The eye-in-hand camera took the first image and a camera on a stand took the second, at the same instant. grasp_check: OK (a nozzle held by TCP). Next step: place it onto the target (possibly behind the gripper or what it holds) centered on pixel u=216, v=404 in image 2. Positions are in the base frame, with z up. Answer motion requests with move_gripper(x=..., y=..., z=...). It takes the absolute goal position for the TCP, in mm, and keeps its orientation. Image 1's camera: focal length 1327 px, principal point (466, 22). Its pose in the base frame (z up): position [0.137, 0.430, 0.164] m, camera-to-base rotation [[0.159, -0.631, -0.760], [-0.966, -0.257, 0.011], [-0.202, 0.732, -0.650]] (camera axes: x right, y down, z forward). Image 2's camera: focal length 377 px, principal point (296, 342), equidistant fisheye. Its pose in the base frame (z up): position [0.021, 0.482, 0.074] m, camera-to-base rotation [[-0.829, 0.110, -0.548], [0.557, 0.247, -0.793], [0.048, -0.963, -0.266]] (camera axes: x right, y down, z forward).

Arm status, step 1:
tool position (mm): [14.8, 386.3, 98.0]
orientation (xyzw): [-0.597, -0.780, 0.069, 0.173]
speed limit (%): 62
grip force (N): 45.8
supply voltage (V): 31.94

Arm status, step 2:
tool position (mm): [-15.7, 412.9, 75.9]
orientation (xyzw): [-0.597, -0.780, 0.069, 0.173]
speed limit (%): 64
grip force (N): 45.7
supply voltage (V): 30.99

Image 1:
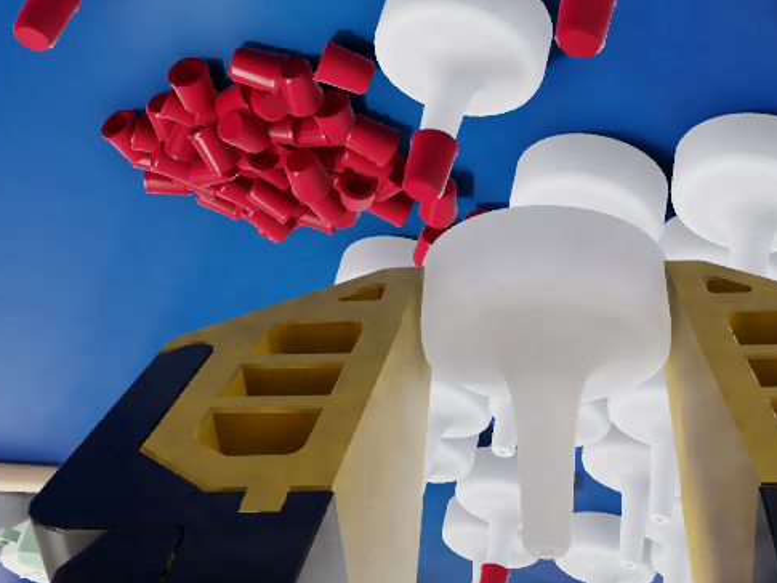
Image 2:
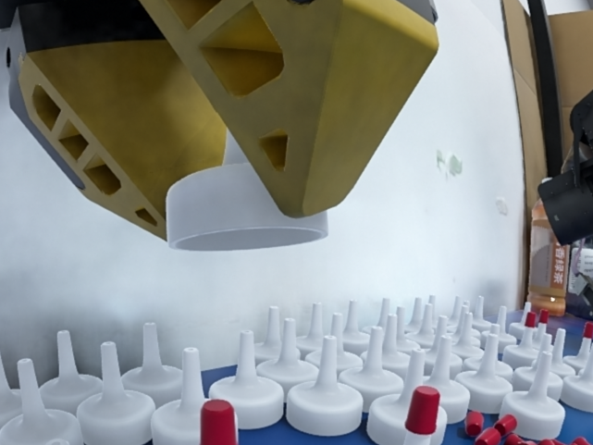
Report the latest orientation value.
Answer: [-0.597, -0.780, 0.069, 0.173]
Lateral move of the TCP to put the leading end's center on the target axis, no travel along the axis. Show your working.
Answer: Now at [-15.7, 412.9, 75.9]
Move by [7.8, 2.3, 0.0]
x: -15.7 + 7.8 = -7.9
y: 412.9 + 2.3 = 415.2
z: 75.9 + 0.0 = 75.9
Final answer: move_gripper(x=-7.9, y=415.2, z=75.9)
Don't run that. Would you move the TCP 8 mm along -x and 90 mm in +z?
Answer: move_gripper(x=-23.7, y=412.9, z=165.9)
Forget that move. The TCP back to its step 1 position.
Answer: move_gripper(x=14.8, y=386.3, z=98.0)
